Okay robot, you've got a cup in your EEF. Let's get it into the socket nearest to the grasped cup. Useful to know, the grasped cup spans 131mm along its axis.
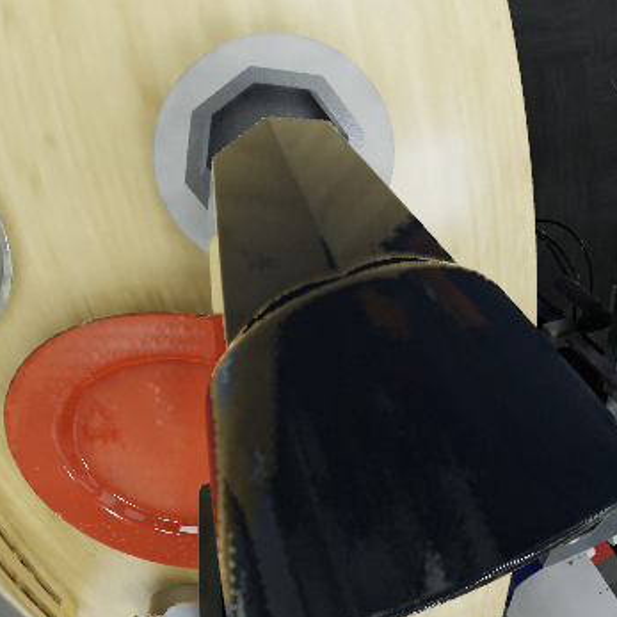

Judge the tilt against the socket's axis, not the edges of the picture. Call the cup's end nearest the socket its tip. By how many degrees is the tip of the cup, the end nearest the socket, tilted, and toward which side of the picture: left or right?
9° to the left

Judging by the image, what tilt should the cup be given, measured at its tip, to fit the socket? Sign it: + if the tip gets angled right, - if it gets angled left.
9°

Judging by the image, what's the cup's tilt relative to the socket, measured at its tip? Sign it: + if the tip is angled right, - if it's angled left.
-9°

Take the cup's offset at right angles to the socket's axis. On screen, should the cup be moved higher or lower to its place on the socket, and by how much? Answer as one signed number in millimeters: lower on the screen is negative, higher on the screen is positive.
+2.5 mm

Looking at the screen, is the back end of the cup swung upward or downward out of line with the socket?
downward

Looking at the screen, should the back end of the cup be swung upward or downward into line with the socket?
upward

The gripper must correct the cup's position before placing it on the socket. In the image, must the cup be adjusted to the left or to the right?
To the left

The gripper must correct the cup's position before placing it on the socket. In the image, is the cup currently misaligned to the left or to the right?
To the right

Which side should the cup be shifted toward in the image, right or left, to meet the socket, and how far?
Left, 1.3 mm
